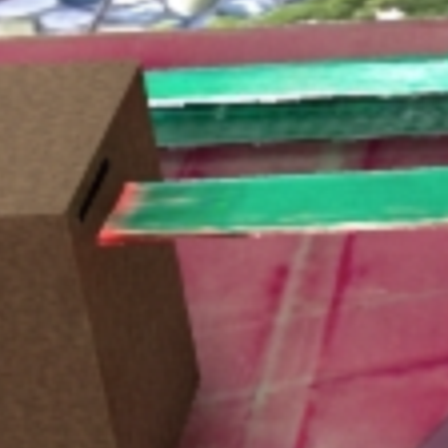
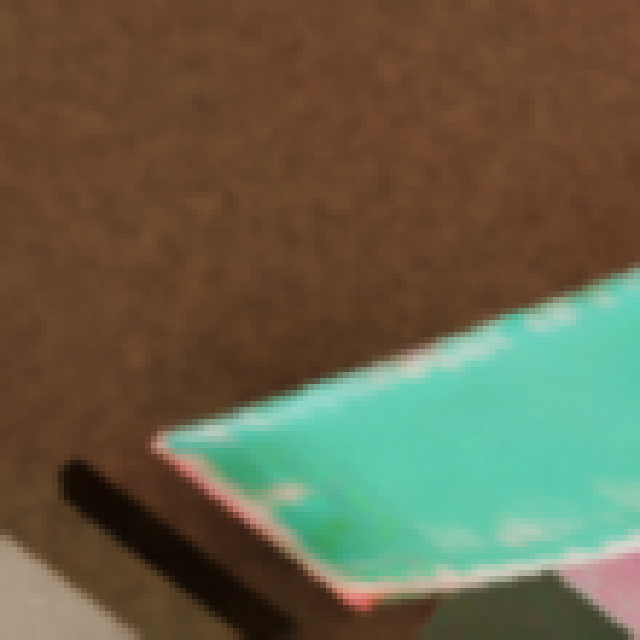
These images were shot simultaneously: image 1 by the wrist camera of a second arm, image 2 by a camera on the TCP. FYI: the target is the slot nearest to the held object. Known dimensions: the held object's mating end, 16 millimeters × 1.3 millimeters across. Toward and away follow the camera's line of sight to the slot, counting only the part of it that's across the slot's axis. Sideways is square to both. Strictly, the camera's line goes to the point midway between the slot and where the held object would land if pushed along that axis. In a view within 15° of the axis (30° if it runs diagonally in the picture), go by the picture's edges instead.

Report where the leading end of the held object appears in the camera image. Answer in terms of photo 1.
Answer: [112, 213]
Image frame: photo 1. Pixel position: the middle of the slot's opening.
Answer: [94, 188]
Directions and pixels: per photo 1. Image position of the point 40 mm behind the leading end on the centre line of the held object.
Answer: [372, 199]
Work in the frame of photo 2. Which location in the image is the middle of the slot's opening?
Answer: [181, 562]
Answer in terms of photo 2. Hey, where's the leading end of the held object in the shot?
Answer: [260, 522]
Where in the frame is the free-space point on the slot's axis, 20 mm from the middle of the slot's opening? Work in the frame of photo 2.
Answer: [294, 492]
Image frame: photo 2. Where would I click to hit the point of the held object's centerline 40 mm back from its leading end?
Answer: [522, 422]
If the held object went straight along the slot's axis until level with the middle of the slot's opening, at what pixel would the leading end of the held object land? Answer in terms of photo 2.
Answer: [246, 531]
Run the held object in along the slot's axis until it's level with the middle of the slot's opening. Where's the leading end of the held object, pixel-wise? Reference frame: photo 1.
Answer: [95, 213]
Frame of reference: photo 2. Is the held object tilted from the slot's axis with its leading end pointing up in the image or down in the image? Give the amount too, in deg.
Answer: up, 4 deg
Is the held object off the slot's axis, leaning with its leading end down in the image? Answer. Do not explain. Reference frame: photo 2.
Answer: no
